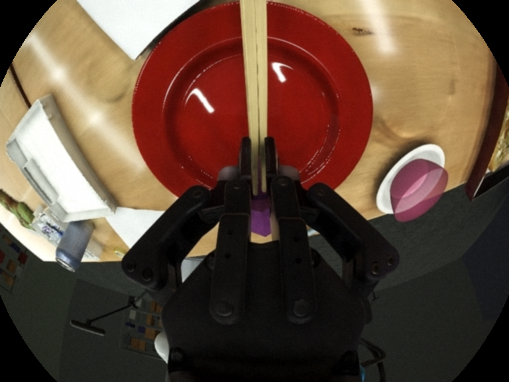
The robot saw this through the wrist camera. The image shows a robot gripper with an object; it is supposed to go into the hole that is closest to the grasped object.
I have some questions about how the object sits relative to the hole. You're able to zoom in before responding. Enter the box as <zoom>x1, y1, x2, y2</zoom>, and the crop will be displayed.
<zoom>220, 130, 320, 230</zoom>
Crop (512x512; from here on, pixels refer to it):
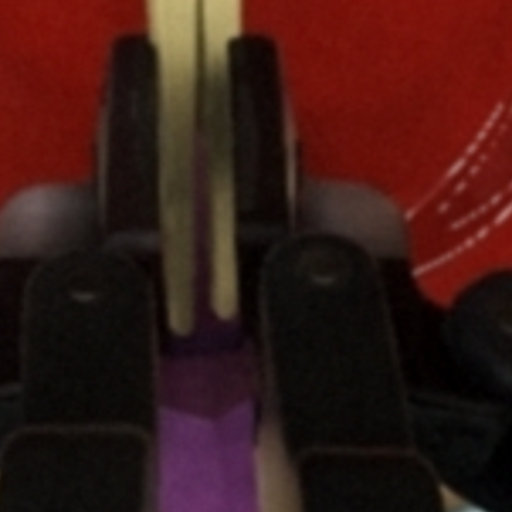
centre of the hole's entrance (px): (204,342)
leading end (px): (203,318)
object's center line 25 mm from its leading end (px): (200,198)
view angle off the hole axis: 44°
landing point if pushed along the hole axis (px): (205,333)
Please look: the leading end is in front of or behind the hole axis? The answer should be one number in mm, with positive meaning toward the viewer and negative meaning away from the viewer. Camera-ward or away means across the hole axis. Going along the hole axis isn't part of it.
-2.0
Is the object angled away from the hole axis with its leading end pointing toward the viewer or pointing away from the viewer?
away
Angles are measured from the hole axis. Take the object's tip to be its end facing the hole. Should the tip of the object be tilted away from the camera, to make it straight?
No
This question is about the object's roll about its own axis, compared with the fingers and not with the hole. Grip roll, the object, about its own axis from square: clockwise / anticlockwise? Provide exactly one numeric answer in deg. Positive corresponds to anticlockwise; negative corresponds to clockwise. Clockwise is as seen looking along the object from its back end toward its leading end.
26
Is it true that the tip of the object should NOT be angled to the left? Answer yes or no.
yes
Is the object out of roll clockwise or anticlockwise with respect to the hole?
anticlockwise
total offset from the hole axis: 2.0 mm
